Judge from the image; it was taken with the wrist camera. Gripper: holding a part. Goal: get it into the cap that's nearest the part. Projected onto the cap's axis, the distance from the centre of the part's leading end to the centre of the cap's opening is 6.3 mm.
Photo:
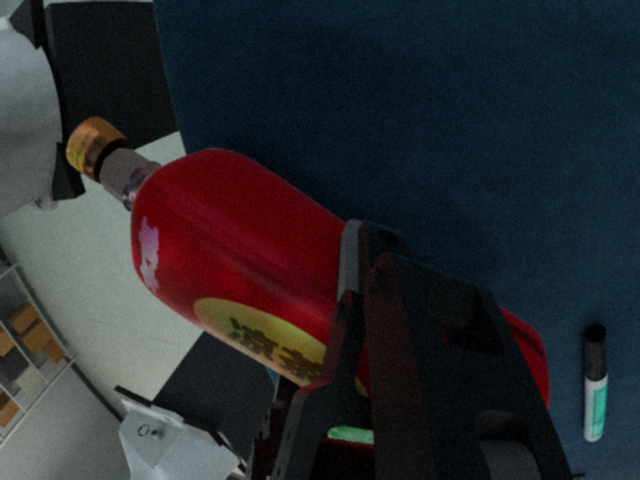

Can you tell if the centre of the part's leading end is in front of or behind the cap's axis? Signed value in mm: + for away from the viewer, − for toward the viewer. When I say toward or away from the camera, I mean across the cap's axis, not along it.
-0.4

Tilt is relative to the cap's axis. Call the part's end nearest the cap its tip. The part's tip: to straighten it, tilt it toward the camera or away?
Toward, by 10.2°.

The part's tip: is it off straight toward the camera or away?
Away, by 10.2°.
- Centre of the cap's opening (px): (112, 161)
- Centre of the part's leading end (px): (117, 169)
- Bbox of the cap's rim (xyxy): [94, 139, 129, 182]
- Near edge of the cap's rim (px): (101, 152)
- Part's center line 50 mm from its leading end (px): (182, 215)
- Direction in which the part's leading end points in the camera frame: [-0.85, -0.51, 0.13]
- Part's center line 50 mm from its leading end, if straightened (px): (188, 220)
